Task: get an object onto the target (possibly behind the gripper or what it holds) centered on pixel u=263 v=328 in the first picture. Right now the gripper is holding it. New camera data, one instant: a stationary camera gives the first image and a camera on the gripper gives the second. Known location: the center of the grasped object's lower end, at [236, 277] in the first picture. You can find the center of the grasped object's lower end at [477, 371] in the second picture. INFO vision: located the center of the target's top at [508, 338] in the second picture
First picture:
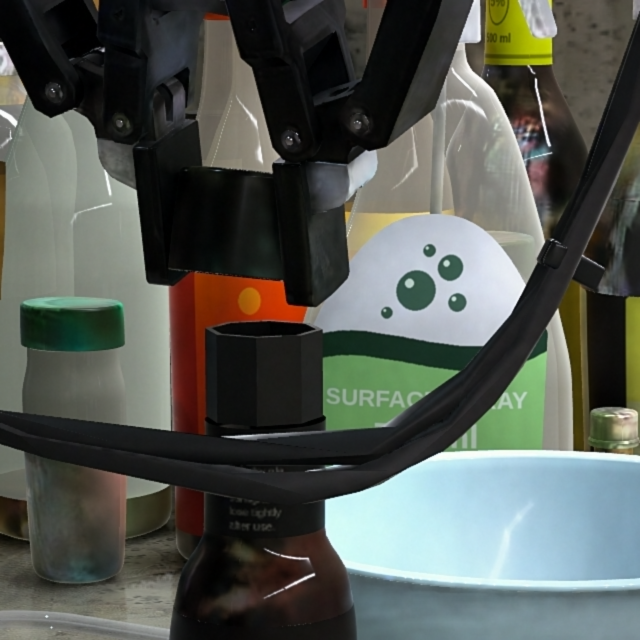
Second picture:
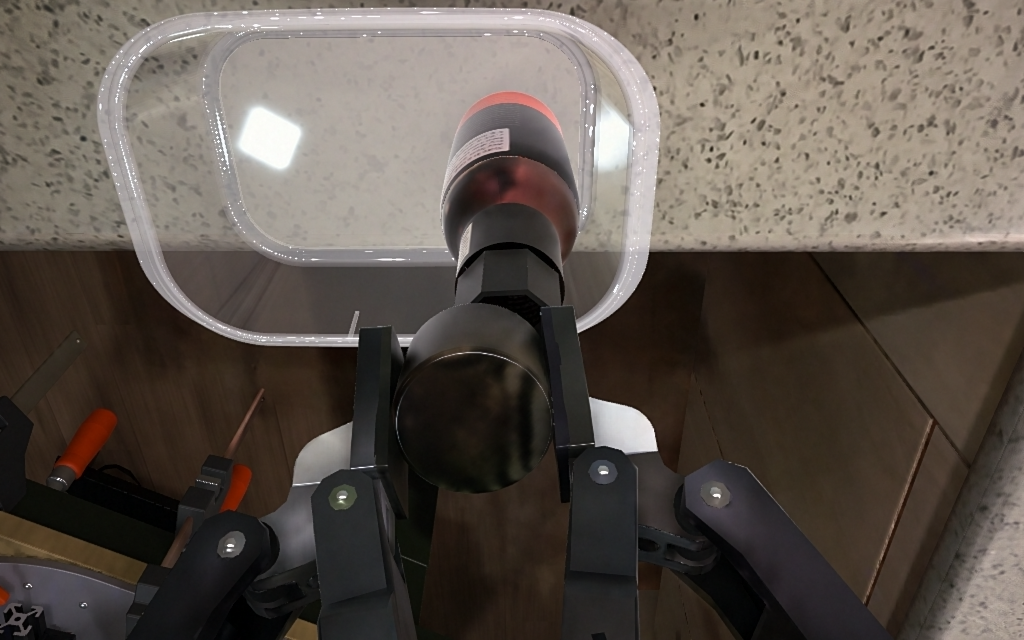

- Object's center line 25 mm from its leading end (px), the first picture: [248, 176]
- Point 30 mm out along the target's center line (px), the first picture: [263, 207]
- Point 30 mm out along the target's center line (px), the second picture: [506, 415]
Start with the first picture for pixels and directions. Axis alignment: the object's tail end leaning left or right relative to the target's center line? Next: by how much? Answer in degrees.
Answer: Right, 6.8°
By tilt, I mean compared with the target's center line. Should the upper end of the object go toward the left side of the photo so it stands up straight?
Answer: Yes
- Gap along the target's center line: 12.5 mm
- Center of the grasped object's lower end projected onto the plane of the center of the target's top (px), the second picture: [479, 341]
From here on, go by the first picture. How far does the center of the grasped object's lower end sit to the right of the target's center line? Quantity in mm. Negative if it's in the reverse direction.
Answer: -6.6
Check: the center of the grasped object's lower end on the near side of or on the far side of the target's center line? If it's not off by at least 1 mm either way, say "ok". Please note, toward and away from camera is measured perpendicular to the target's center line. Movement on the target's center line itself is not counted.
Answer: Far side
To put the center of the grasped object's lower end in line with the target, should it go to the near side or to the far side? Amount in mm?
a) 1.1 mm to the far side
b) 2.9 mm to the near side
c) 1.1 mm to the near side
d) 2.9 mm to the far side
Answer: b
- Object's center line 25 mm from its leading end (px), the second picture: [474, 425]
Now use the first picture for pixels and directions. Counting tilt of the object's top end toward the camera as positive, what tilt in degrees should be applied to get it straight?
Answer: 7.4°
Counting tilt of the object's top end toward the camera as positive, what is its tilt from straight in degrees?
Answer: -7.4°
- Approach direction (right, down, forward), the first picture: [0.00, 0.99, 0.15]
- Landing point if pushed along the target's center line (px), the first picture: [237, 327]
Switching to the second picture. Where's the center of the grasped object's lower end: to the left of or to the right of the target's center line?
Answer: Left
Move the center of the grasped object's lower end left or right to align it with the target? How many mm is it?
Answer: Right, 7.0 mm
